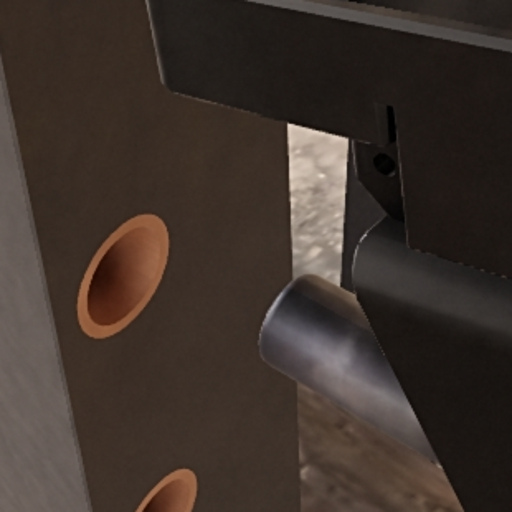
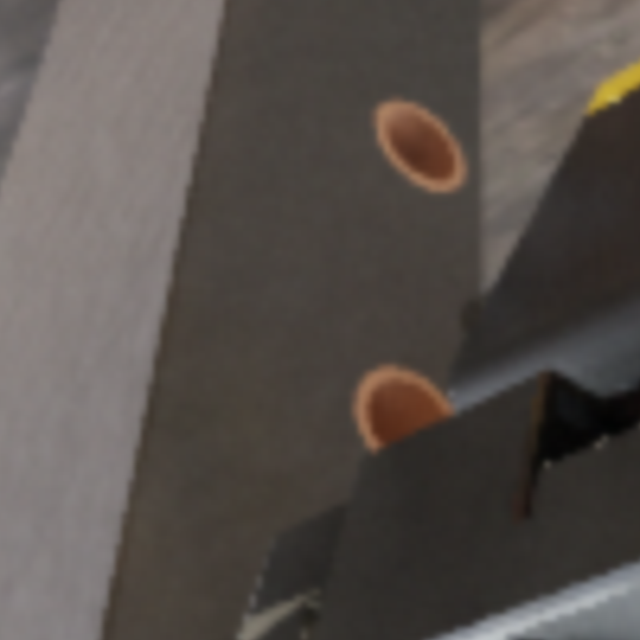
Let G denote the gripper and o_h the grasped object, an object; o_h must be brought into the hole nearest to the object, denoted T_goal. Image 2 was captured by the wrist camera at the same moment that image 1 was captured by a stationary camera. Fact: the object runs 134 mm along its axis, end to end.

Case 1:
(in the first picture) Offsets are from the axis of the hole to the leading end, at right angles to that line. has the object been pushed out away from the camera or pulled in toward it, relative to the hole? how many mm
pushed out away from the camera, 2 mm
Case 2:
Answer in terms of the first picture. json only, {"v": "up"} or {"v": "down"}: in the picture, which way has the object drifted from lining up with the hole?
{"v": "up"}
